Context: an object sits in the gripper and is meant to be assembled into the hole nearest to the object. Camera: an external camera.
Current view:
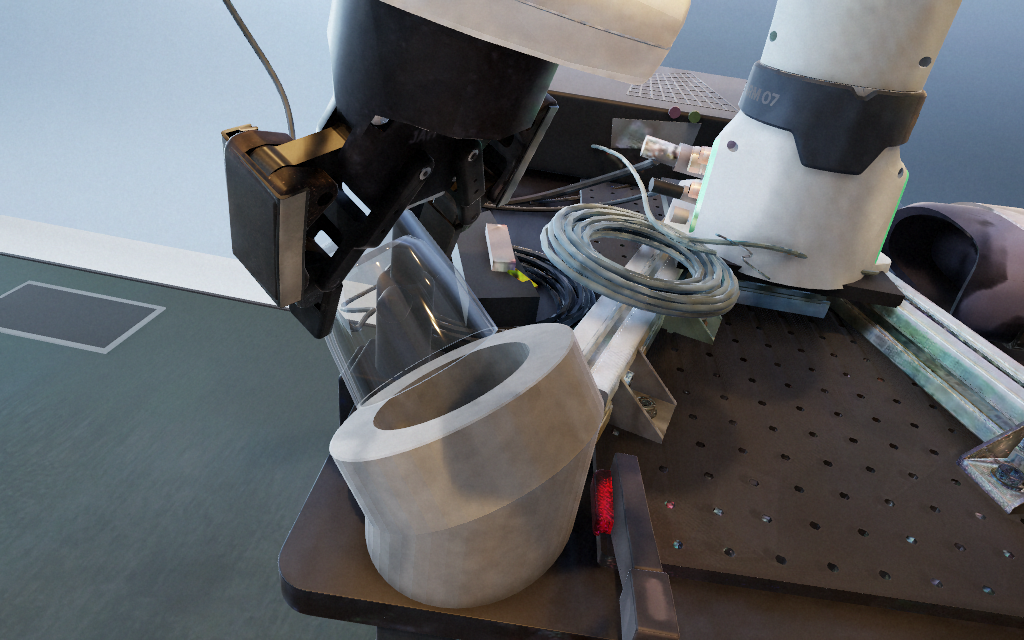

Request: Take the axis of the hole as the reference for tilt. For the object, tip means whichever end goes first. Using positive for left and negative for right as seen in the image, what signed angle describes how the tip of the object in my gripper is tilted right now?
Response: -3°
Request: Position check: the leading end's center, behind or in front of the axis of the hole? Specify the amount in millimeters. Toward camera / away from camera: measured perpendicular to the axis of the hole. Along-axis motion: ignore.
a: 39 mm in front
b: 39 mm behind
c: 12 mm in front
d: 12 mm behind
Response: d
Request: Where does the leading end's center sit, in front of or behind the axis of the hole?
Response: Behind
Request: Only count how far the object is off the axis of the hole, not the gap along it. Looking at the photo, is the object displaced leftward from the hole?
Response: Yes
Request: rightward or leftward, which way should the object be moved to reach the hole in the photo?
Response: rightward
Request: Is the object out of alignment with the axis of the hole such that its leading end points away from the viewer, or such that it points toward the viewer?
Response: Toward
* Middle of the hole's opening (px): x=451, y=382
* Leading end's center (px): x=428, y=366
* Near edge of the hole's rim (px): x=464, y=405
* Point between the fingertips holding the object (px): x=368, y=297
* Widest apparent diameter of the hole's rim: 173 px
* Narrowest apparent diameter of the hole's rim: 46 px
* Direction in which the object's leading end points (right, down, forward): [0.48, 0.87, 0.12]
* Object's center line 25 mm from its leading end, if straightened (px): x=405, y=320
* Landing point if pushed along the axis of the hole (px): x=436, y=383
